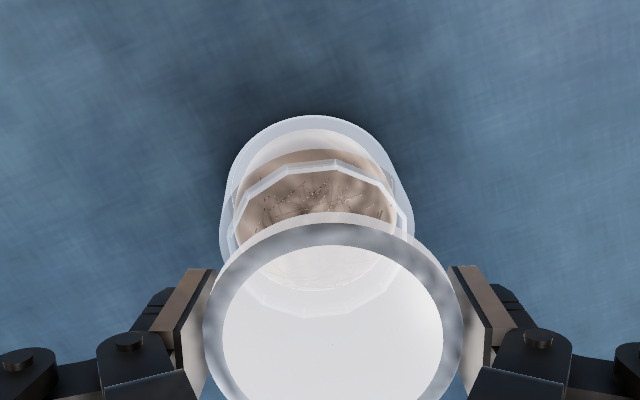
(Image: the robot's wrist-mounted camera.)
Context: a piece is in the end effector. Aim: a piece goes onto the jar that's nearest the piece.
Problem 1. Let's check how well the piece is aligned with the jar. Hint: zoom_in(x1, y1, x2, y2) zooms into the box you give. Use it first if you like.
zoom_in(140, 30, 510, 400)
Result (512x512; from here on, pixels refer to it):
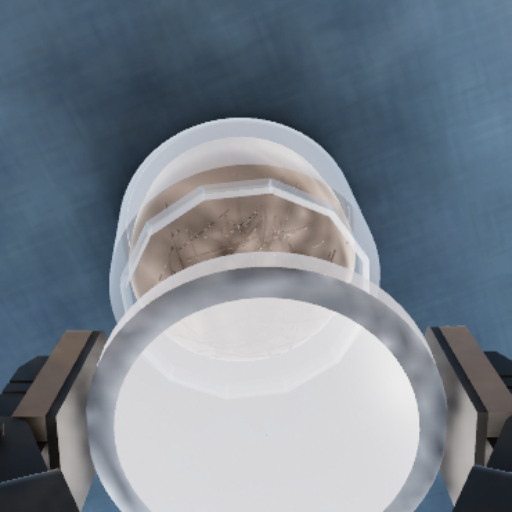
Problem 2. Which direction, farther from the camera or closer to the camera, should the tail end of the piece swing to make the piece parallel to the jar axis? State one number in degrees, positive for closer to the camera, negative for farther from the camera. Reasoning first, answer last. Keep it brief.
If it were straight, the piece would be seen about 41° from end-on
It's seen about 33° from end-on
Its tail end leans 41 - 33 = 8° closer to the camera, so its leading end points farther from the camera
Answer: -8
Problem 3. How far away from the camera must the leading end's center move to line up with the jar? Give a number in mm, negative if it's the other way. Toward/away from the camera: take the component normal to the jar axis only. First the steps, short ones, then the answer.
Leading end at (266, 412), jar at (247, 300)
Gap along the axis ≈ 37.0 mm
Pushed straight on, it lands at (250, 297)
Its miss has a component of 2.4 px closer to the camera
Scale that way ≈ 3.84 px/mm
Offset = 2.4 / 3.84 = 0.6 mm
Answer: 0.6
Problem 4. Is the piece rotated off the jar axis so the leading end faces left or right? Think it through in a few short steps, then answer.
Leading end at (266, 412)
10 mm back along its center line: (266, 446)
If it were straight, that would be at (271, 452)
The difference has a component of 4.6 px left
At about 6.01 px/mm, that's 4.6 / 6.01 = 0.8 mm
Its tail end leans asin(0.8 / 10) = 5° that way, so its leading end points right
Answer: Right
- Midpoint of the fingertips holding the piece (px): (265, 378)
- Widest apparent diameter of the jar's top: 252 px
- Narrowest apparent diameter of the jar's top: 208 px
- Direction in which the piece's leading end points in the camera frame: [0.02, -0.36, 0.93]
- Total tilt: 9°
